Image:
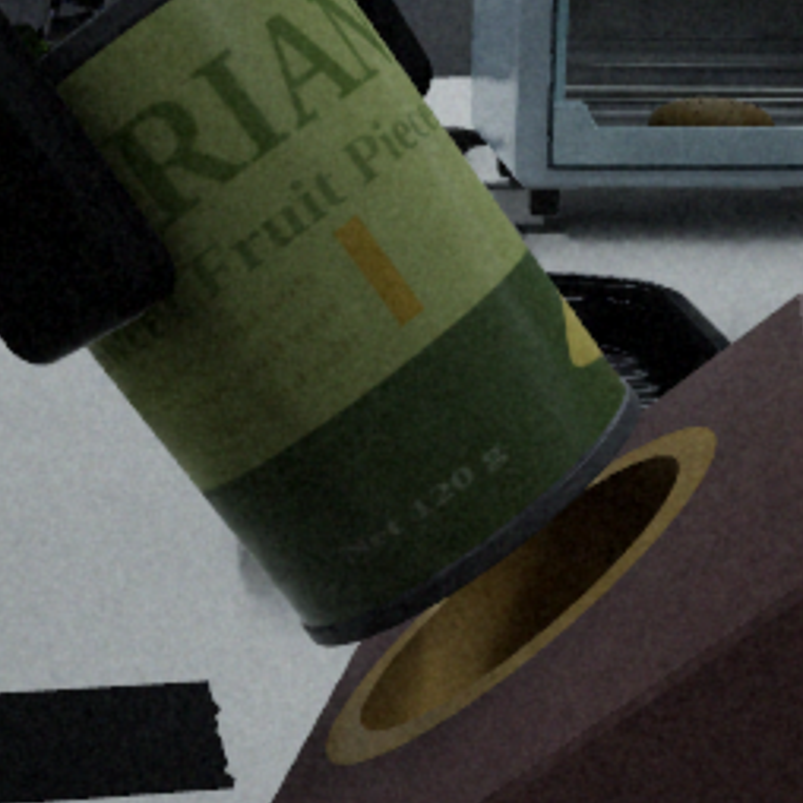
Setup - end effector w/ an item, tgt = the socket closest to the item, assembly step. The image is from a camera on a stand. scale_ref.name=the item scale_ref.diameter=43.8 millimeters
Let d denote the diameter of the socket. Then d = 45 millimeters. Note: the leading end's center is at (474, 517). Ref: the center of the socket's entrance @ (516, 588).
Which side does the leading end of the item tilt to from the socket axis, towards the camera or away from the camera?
away
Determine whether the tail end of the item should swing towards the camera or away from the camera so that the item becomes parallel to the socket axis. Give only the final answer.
away
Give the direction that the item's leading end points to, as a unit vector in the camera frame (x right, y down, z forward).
[0.58, 0.78, 0.22]
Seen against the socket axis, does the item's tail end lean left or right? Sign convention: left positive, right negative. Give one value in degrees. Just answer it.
-3
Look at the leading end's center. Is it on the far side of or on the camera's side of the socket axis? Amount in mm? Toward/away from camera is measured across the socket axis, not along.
0.9 mm to the camera's side
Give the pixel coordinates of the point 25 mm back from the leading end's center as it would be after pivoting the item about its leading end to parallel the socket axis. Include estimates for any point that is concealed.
(323, 339)
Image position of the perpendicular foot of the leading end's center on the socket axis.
(462, 525)
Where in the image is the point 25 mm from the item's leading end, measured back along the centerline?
(335, 331)
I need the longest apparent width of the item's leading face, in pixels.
405
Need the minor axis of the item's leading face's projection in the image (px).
93
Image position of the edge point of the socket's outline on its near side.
(547, 627)
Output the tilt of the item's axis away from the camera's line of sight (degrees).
77
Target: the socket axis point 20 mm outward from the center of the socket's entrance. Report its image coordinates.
(398, 450)
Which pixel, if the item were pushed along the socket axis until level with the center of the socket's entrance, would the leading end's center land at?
(528, 580)
